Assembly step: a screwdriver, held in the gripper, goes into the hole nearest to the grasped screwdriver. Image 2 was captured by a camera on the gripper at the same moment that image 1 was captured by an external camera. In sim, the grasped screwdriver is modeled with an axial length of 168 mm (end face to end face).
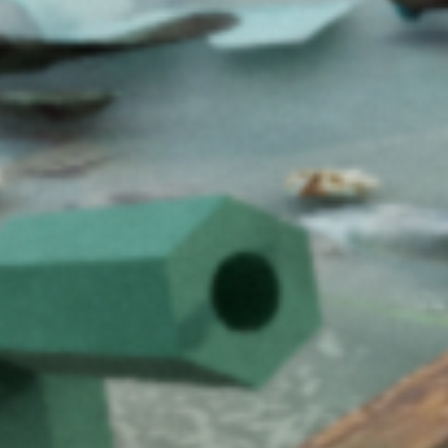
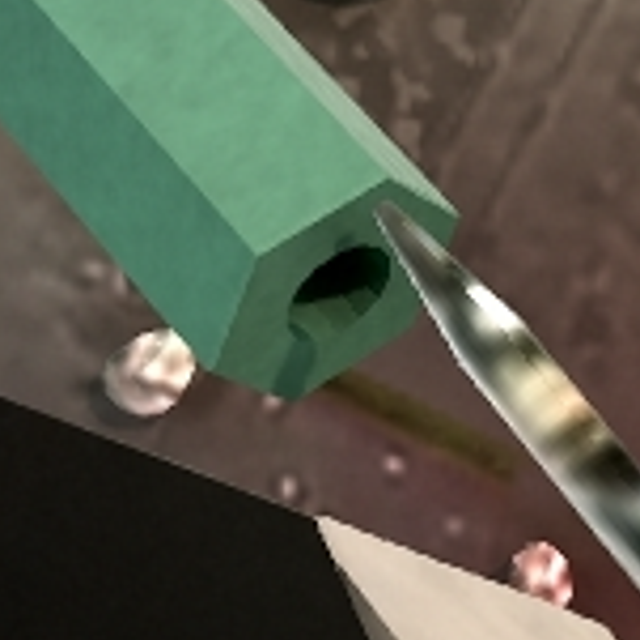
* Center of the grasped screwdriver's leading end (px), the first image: (306, 219)
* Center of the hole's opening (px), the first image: (245, 292)
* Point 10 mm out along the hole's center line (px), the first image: (292, 291)
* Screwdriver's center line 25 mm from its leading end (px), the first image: (424, 235)
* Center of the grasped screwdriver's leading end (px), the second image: (381, 207)
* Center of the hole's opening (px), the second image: (339, 293)
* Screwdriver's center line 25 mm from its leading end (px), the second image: (583, 457)
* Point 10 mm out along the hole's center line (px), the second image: (414, 378)
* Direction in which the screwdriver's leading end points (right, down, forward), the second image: [-0.63, -0.69, 0.36]
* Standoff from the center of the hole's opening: 2.3 mm
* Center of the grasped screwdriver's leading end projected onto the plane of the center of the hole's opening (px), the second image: (363, 187)
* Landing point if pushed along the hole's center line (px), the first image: (295, 220)
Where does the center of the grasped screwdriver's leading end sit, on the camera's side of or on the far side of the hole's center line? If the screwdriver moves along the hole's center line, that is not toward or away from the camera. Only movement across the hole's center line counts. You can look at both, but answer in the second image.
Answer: Camera's side
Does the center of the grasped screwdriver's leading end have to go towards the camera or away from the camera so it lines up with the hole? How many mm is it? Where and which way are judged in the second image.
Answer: Away, 8.7 mm
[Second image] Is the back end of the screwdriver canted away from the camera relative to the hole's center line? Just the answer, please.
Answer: Yes
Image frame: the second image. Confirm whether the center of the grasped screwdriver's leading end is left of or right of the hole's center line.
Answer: Right
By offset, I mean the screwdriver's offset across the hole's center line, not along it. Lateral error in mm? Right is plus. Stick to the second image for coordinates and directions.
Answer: 6.6 mm
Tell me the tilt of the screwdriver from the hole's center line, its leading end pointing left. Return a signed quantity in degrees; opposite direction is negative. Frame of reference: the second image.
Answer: -3.3
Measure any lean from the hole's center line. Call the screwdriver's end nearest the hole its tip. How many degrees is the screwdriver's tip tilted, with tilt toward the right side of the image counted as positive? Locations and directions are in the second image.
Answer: 3.3°
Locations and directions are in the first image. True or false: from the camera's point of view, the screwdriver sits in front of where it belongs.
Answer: False
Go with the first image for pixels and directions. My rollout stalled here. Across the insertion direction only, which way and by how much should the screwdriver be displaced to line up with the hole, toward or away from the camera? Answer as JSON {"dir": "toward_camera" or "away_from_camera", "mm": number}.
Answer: {"dir": "toward_camera", "mm": 7.3}
